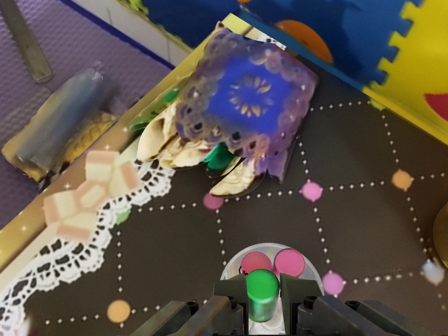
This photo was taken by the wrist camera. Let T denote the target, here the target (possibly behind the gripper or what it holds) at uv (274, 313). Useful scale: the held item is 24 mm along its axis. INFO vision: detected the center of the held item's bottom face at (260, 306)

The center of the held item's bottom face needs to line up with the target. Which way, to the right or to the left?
Right

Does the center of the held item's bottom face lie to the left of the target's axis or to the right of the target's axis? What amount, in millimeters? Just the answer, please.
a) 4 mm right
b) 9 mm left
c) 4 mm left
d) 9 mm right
b

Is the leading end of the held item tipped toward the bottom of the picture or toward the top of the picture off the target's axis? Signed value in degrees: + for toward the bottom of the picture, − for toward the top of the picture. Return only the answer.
12

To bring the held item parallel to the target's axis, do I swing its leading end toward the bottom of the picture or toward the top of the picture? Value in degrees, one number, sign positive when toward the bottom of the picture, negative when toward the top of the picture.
-12

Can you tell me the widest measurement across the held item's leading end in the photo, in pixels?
34

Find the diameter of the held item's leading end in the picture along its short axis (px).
32

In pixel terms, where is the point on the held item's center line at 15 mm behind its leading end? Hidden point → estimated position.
(261, 292)

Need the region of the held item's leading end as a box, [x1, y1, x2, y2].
[243, 290, 277, 322]

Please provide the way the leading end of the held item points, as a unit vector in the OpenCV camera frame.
[0.03, 0.64, 0.77]

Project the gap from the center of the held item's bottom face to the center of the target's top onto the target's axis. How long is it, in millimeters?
Unclear when looking along the axis: roughly 0 to 22 mm. A look from the side would settle it.

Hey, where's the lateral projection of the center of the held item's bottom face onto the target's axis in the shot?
(278, 306)

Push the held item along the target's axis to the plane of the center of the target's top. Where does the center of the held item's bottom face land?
(257, 313)
